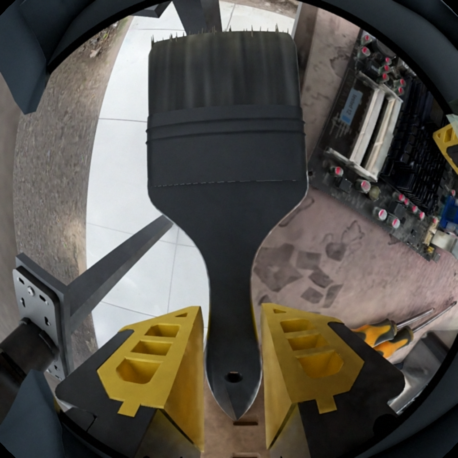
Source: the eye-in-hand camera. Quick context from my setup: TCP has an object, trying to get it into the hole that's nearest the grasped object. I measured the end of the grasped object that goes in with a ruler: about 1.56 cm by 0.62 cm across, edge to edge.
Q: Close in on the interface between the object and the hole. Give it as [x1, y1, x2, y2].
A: [190, 350, 290, 450]
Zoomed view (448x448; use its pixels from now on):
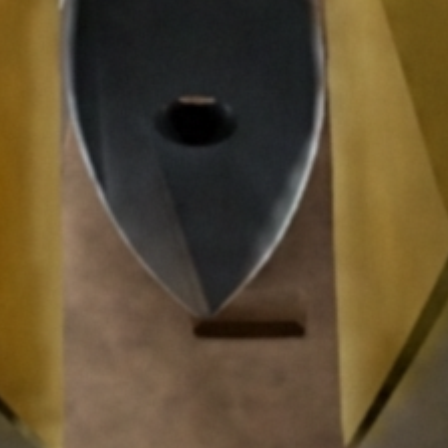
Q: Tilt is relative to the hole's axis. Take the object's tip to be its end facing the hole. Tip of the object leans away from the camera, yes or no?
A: No
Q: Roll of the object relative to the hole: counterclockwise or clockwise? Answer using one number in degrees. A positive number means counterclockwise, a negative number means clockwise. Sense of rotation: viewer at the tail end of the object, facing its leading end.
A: 1
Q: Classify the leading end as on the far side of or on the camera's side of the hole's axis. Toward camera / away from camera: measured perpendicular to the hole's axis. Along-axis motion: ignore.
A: camera's side
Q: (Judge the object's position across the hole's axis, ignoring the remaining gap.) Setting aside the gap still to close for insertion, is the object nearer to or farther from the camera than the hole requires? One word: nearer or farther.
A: nearer
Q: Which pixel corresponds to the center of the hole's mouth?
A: x=250, y=313
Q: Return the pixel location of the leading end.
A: x=205, y=307
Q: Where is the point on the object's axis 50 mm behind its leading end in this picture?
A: x=197, y=111
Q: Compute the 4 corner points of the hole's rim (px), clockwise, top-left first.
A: x=190, y=288, x=310, y=287, x=312, y=337, x=187, y=338
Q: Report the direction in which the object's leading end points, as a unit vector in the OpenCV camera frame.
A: [0.04, 0.99, 0.17]
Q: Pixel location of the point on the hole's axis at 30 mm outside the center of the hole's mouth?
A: x=253, y=235
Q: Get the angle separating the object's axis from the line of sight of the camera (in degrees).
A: 30°
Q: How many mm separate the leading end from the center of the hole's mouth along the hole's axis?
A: 5 mm
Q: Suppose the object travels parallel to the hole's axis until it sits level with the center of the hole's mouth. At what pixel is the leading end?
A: x=205, y=318
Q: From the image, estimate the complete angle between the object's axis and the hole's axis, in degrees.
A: 7°
